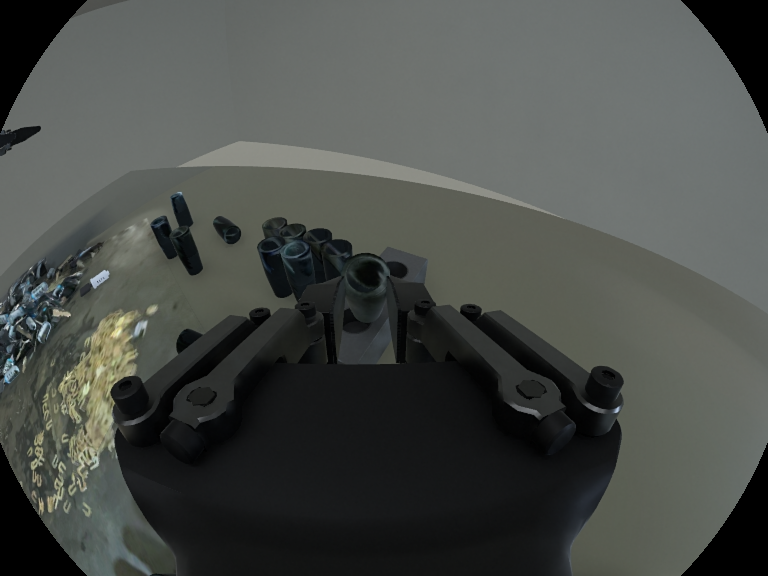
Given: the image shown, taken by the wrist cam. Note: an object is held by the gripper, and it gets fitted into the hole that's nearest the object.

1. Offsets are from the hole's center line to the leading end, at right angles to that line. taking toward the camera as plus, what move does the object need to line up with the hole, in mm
+2.3 mm

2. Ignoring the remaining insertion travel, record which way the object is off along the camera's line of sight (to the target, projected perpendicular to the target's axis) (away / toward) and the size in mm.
Away, 2.3 mm

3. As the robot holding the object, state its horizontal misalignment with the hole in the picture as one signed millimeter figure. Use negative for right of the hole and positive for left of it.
-8.4 mm

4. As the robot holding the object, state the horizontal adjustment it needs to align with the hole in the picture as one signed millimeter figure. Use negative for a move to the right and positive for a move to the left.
+8.4 mm

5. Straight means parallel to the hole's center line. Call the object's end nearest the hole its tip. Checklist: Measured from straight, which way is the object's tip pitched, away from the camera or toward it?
The tip is pitched 24° away from the camera.

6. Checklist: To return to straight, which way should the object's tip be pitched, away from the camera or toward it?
The tip should be pitched 24° toward the camera.
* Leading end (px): (366, 309)
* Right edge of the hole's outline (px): (371, 318)
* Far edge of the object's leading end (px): (365, 295)
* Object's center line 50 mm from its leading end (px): (365, 276)
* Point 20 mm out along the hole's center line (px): (352, 298)
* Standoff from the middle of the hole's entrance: 7.2 mm
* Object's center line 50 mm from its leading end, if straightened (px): (364, 244)
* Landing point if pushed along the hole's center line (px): (367, 316)
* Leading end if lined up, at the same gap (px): (353, 312)
